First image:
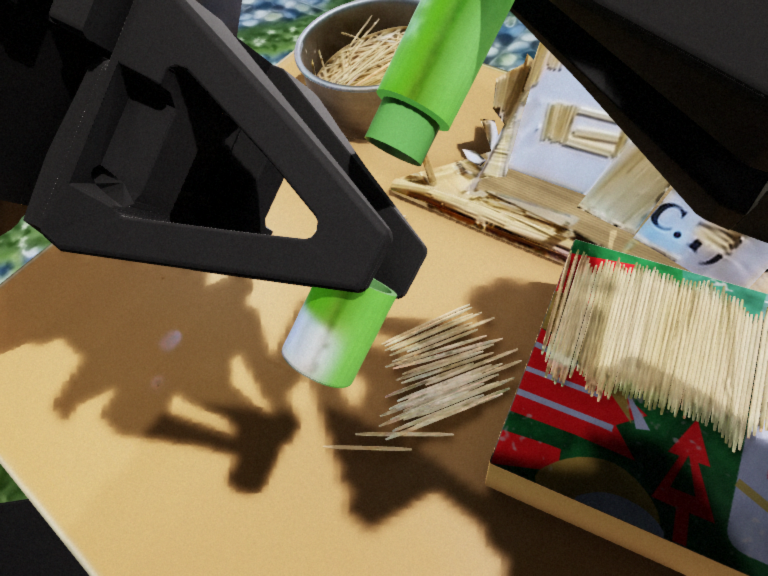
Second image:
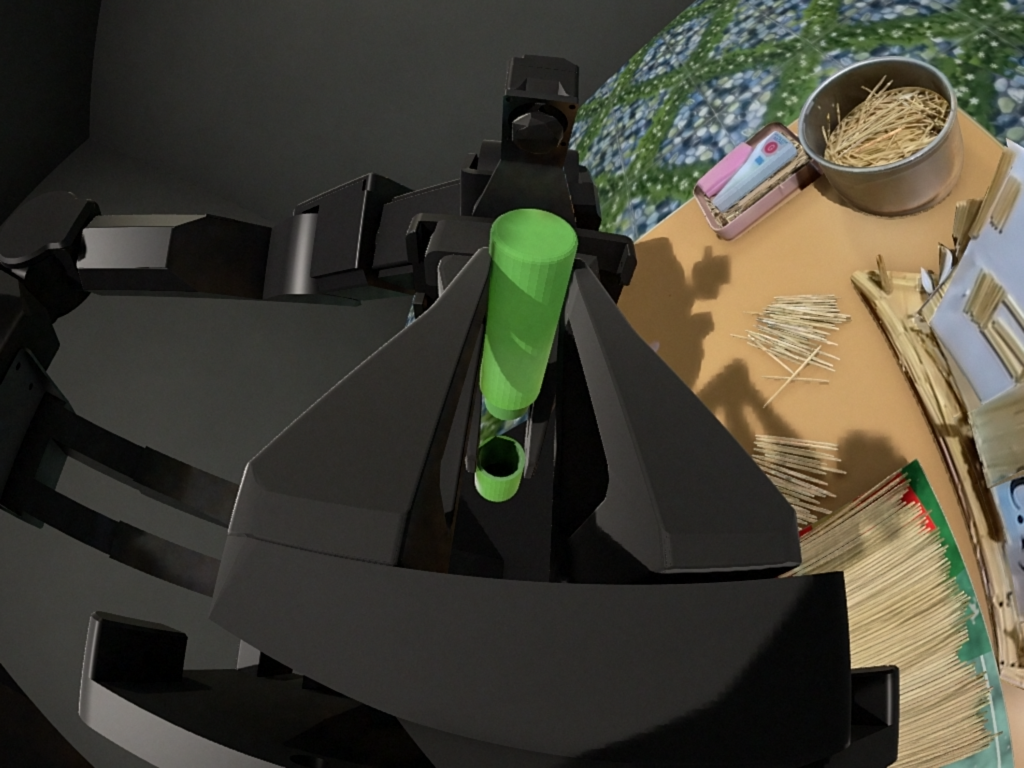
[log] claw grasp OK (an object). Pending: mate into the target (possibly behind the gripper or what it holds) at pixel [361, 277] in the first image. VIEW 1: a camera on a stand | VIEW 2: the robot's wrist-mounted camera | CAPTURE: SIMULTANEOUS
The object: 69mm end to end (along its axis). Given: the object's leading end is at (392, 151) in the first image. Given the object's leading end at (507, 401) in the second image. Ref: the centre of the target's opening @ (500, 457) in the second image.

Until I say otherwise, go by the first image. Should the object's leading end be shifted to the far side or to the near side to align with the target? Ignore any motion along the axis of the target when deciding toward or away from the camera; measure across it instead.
near side

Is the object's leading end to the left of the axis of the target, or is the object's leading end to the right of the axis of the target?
left

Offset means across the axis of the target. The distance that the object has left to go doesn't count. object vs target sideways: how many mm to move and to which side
6.4 mm, right
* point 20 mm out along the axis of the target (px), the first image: (399, 200)
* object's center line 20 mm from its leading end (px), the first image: (432, 71)
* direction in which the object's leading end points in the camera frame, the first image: [-0.45, 0.89, 0.12]
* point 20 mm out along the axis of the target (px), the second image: (504, 433)
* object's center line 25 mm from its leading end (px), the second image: (514, 354)
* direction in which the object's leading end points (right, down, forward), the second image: [-0.10, 0.56, 0.82]
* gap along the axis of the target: 29.3 mm
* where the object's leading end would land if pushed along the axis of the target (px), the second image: (501, 440)
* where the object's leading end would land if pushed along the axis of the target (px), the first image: (337, 264)

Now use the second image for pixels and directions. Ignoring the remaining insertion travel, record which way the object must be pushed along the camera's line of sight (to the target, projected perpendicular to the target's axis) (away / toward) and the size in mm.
Toward, 7.1 mm

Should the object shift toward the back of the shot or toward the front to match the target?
Toward the front

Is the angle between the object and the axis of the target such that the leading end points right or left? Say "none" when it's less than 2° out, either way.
none
